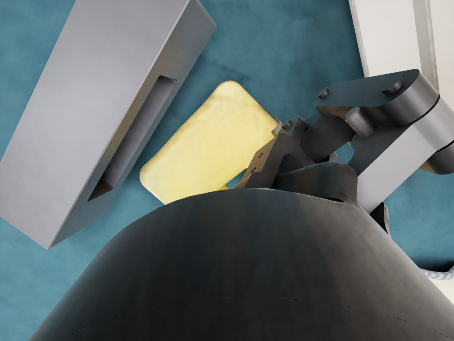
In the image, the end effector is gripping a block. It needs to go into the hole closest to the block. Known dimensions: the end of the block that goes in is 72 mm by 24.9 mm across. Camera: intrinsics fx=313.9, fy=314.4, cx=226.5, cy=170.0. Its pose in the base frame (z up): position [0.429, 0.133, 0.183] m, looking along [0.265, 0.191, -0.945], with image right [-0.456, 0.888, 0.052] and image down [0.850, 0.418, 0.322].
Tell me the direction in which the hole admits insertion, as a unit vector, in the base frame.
[-0.11, -0.96, -0.25]
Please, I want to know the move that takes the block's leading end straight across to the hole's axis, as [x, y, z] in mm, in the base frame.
[18.0, -5.0, 11.5]
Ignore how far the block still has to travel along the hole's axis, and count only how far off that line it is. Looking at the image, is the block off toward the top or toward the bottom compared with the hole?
It's off toward the top of the image.
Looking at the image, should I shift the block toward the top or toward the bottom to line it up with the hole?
Shift it toward the bottom of the image.
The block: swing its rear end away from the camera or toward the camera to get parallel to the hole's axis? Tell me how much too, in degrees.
Toward, 11°
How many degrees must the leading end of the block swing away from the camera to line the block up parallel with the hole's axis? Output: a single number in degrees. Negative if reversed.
+11
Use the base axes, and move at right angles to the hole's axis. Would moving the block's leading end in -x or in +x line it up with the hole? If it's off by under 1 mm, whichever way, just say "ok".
+x
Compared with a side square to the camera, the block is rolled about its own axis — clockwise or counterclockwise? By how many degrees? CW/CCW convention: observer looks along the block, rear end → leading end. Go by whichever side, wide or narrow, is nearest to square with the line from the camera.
Counterclockwise, 13°
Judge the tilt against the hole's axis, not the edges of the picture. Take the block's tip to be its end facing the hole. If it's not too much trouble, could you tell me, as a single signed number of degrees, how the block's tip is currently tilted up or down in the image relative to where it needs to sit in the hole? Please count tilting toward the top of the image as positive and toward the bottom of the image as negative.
+7°
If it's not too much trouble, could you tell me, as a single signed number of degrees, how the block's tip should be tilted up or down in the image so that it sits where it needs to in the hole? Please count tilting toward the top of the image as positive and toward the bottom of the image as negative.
-7°
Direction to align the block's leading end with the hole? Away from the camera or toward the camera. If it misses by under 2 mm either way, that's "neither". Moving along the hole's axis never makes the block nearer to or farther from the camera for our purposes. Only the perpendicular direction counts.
Toward
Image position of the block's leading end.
(181, 125)
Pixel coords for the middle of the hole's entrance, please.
(133, 139)
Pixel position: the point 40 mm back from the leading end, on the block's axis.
(235, 175)
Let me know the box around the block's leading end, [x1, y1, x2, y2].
[136, 79, 224, 173]
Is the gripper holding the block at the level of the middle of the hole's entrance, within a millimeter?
No
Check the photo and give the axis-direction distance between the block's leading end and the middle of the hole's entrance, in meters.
0.015 m
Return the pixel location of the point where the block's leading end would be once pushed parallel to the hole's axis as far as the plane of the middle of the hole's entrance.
(159, 109)
